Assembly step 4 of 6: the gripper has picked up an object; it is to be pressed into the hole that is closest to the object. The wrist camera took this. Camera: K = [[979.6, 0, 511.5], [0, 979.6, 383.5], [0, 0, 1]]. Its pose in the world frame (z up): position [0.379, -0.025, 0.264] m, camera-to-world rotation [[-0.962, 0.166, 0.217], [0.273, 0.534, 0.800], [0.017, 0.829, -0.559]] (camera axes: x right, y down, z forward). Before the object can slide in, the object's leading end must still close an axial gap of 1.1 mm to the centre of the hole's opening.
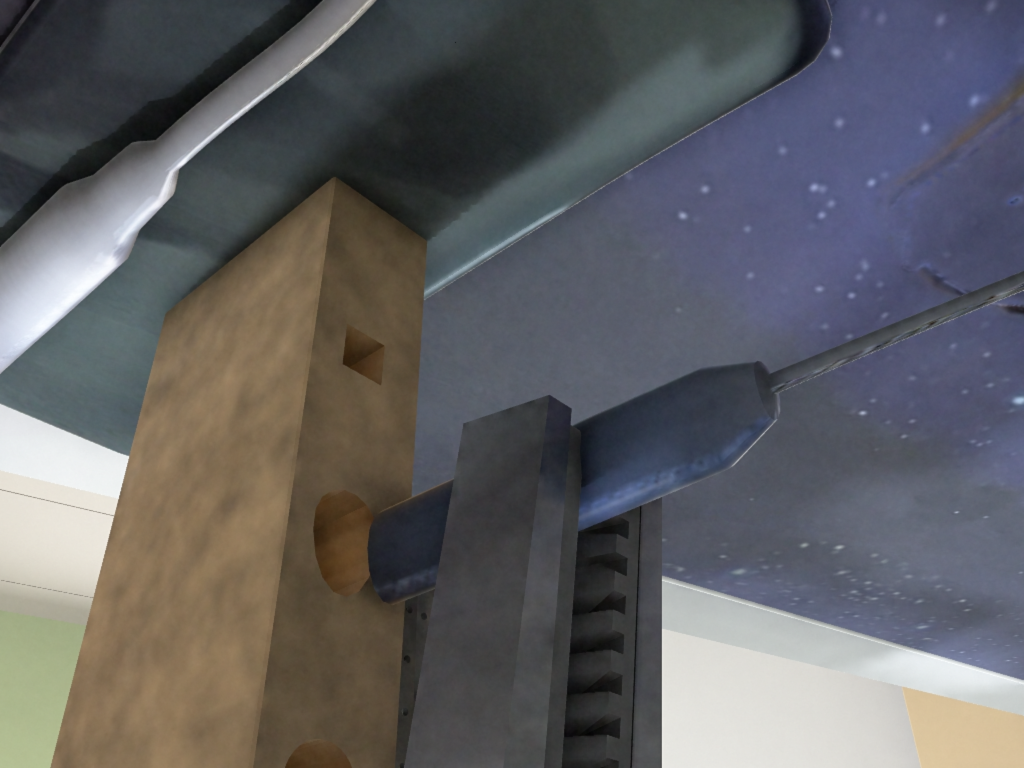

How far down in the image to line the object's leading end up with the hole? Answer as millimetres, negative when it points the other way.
-4
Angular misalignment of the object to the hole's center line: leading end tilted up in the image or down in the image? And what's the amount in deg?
0°
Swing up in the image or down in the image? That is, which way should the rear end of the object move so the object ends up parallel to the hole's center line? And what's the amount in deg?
0°
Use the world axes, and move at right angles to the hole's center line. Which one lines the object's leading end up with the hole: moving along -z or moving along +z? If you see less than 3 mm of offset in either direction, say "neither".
neither
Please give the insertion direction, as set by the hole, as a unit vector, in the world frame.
[0.90, 0.44, 0.00]
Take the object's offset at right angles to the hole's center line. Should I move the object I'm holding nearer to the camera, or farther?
I should move it nearer.
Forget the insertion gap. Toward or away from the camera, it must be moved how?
Toward the camera
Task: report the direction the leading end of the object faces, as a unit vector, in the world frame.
[0.89, 0.45, -0.01]
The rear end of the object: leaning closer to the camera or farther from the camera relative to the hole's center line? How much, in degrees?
Closer, 1°
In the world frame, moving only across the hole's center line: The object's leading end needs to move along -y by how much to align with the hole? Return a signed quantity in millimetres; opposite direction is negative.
+5
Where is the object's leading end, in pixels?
(388,558)
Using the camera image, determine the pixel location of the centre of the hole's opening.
(345,541)
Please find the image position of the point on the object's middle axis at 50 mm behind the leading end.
(730,415)
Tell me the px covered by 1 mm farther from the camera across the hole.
6.0
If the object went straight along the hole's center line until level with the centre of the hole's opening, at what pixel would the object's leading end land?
(382,560)
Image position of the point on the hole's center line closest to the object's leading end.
(351,538)
